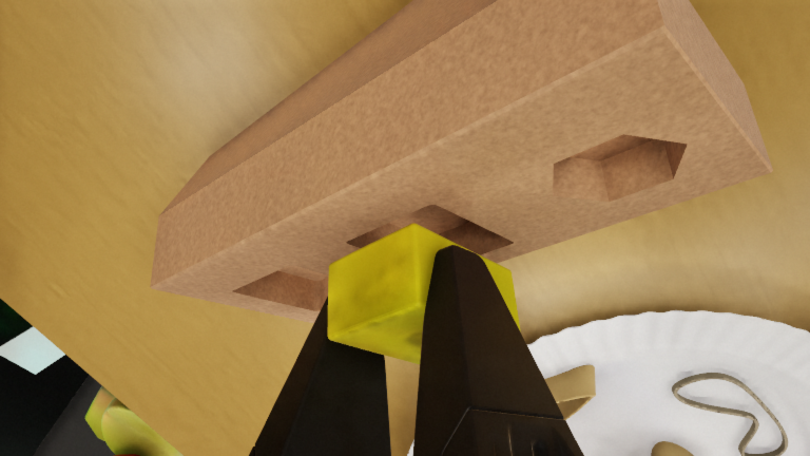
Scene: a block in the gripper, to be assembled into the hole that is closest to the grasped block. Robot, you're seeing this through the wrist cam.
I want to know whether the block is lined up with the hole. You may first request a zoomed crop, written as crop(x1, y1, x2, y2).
crop(180, 50, 540, 410)
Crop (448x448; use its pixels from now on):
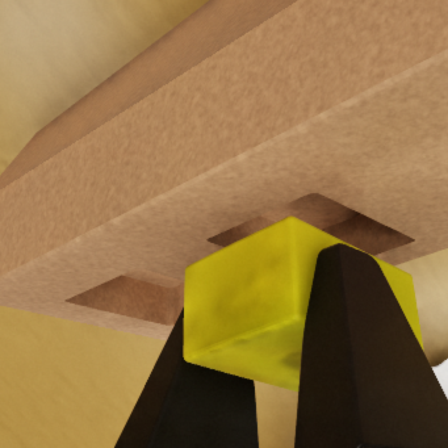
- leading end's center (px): (299, 268)
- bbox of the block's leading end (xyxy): [180, 211, 416, 312]
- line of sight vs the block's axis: 65°
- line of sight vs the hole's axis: 67°
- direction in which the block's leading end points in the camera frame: [0.01, -0.88, 0.48]
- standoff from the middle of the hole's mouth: 12 mm
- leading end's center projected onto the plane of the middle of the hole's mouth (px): (295, 209)
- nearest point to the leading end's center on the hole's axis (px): (316, 295)
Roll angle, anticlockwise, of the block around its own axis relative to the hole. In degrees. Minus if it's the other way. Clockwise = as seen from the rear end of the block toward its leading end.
3
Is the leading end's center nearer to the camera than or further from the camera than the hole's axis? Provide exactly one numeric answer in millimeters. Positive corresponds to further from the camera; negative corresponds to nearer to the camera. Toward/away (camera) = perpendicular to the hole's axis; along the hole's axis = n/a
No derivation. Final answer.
-15
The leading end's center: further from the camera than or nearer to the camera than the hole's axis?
nearer
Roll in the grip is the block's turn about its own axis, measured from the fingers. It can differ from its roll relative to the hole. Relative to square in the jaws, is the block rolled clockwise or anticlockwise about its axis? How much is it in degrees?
anticlockwise, 3°
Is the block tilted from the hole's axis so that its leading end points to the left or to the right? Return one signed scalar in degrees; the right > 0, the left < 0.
3
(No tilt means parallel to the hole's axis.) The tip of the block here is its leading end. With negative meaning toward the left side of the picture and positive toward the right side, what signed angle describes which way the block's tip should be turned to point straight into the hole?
-3°
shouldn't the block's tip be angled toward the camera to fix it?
yes
